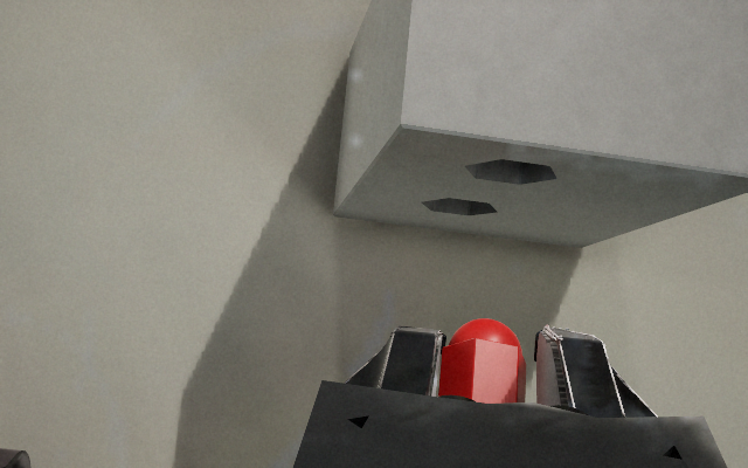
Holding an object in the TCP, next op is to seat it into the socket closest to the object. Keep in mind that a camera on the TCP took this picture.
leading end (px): x=486, y=321
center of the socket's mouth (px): x=511, y=172
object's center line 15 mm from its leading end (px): x=482, y=399
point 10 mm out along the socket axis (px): x=507, y=222
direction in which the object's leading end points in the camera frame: [0.12, -0.86, 0.50]
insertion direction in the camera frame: [0.09, -0.98, 0.17]
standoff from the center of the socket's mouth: 0.0302 m
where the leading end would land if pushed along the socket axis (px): x=498, y=164
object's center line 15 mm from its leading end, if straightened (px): x=480, y=404

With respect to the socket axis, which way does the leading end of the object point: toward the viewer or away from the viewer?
away

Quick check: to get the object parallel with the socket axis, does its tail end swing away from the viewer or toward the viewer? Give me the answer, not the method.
away

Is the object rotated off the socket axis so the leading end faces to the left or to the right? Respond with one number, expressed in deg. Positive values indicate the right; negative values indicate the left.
-1

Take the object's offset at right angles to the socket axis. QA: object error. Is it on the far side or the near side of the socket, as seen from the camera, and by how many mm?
Near side, 5.7 mm
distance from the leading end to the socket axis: 0.0063 m
